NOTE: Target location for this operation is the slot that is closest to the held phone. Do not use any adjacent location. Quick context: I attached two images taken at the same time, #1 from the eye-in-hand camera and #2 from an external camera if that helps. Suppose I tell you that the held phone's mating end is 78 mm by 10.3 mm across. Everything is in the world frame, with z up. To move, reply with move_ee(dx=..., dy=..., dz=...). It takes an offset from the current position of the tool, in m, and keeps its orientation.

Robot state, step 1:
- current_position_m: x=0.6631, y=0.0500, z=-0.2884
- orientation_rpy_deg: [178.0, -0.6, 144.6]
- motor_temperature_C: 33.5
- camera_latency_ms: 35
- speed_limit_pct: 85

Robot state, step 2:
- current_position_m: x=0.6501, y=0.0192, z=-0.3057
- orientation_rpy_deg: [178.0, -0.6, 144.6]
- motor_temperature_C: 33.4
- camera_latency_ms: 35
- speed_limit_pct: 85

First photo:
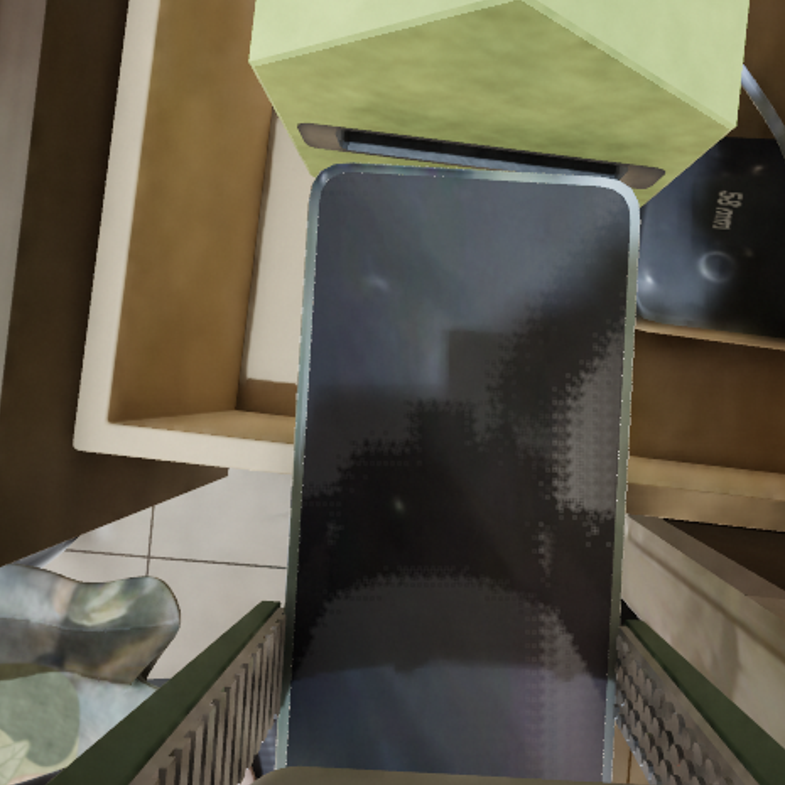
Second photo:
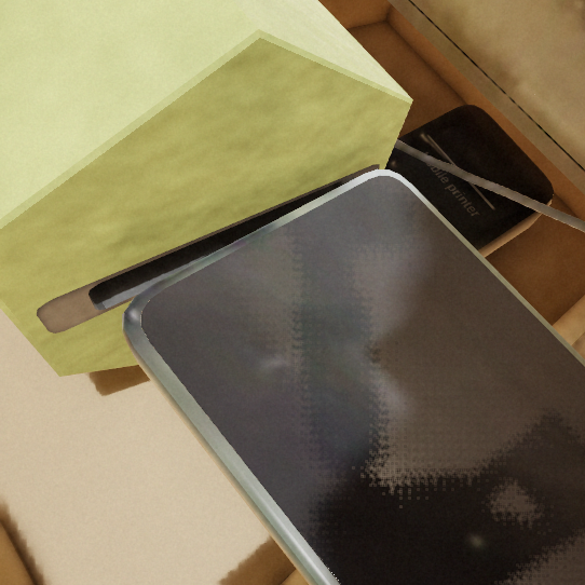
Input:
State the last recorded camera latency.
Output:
35 ms
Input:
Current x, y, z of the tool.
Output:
x=0.6501, y=0.0192, z=-0.3057
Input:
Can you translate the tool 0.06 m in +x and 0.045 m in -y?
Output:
move_ee(dx=0.0600, dy=-0.0450, dz=0.0000)
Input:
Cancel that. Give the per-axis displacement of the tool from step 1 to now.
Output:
x=-0.0130, y=-0.0308, z=-0.0173
